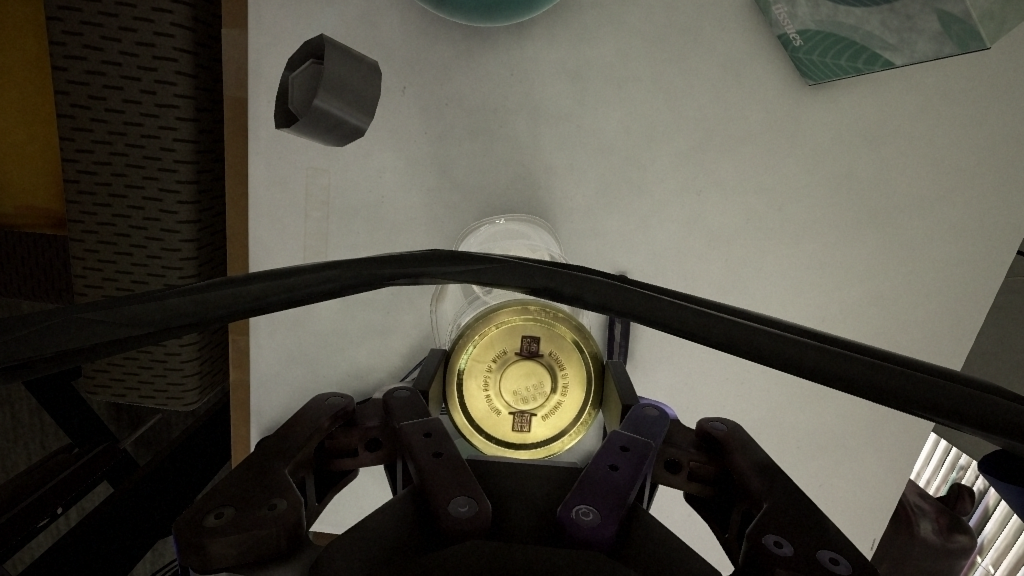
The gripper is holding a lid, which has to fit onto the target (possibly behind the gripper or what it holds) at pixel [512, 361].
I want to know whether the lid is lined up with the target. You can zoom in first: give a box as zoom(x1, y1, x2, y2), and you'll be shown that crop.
zoom(380, 240, 620, 480)
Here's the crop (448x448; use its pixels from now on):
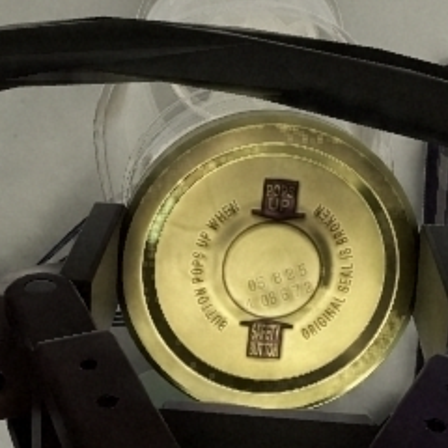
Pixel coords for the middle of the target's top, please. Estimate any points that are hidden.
(247, 226)
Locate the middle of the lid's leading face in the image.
(266, 256)
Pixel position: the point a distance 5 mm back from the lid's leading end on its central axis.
(268, 263)
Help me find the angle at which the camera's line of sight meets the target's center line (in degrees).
26
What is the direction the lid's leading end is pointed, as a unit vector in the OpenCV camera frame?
[-0.09, -0.10, 0.99]
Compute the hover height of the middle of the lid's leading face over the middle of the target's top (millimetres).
10.0
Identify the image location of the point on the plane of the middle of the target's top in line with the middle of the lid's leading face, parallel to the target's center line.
(264, 236)
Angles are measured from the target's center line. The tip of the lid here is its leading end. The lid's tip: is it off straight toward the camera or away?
Away, by 11°.
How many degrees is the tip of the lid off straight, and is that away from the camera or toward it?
11°, away from the camera
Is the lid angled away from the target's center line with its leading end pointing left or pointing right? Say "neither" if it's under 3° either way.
Left
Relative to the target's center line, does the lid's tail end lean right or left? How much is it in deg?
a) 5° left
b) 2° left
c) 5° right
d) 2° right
c
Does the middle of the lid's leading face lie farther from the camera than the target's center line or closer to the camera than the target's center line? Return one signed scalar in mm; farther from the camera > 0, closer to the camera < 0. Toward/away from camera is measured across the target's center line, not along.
2.8
